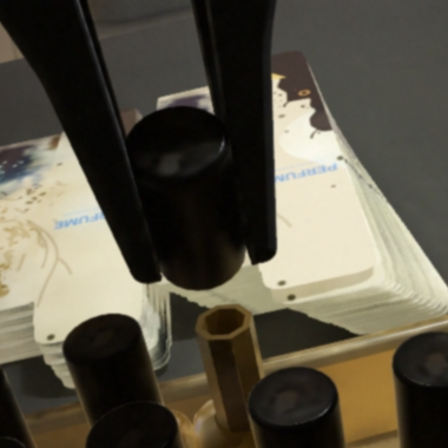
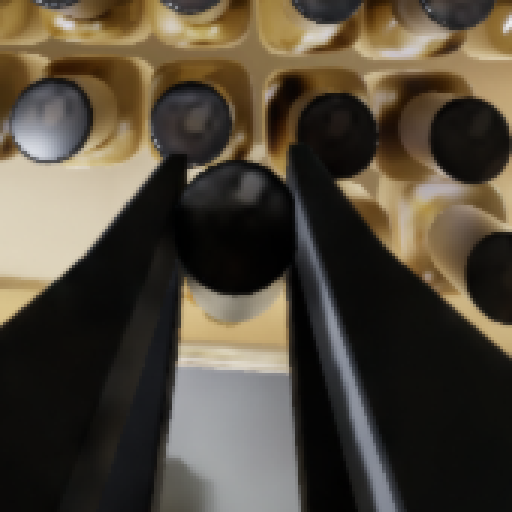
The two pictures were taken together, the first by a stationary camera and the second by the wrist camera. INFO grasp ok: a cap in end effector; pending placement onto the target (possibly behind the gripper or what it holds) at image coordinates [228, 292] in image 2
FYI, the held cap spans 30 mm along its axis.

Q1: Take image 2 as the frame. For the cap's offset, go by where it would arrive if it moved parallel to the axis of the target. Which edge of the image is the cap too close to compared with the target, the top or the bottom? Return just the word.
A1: top
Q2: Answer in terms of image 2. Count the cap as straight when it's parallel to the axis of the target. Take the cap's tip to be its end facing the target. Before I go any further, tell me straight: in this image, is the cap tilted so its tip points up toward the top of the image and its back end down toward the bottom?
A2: No
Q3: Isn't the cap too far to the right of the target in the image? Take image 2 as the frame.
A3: Yes
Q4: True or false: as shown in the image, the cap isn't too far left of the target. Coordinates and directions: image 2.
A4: True
